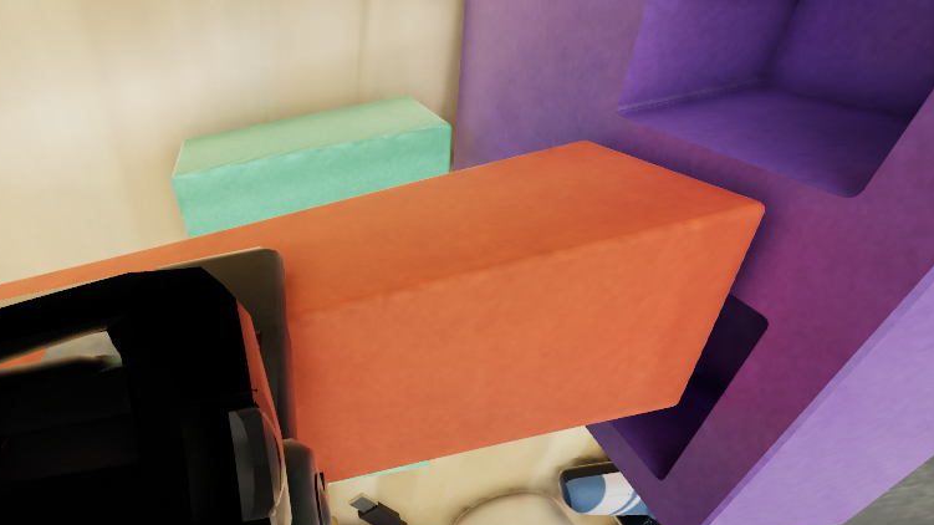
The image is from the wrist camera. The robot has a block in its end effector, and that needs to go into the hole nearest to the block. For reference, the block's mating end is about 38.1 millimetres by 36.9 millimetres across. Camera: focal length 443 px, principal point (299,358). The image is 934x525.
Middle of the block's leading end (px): (631,266)
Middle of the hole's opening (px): (624,338)
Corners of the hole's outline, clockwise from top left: (590,201), (774,319), (661,483), (548,348)
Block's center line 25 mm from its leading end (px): (497,297)
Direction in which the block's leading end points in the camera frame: [0.97, -0.23, -0.03]
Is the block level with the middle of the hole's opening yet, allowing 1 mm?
Yes
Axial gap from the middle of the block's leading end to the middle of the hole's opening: 1 mm
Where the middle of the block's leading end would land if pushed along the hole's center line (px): (636,265)
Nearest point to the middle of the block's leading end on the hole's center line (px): (619,339)
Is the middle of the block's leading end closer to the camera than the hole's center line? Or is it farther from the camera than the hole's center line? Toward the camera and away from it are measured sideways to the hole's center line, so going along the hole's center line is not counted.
Closer
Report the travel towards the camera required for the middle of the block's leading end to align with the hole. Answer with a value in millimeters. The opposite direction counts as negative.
-7
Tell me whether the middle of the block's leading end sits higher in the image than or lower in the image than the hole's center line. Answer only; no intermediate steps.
Higher
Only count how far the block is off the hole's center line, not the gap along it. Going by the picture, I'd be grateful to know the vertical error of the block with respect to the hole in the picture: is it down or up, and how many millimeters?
Up, 13 mm
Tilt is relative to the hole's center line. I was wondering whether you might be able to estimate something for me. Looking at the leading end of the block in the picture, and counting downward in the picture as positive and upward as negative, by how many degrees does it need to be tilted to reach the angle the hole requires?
+2°
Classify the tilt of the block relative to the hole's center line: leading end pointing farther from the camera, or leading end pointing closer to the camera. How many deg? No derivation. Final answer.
0°
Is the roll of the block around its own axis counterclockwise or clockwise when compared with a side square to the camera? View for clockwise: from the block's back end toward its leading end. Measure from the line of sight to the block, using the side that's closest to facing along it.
Clockwise
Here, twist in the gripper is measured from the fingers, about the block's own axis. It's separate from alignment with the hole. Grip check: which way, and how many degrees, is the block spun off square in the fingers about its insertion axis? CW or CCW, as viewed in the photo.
CCW 7°
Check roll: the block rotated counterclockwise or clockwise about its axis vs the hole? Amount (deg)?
3° counterclockwise
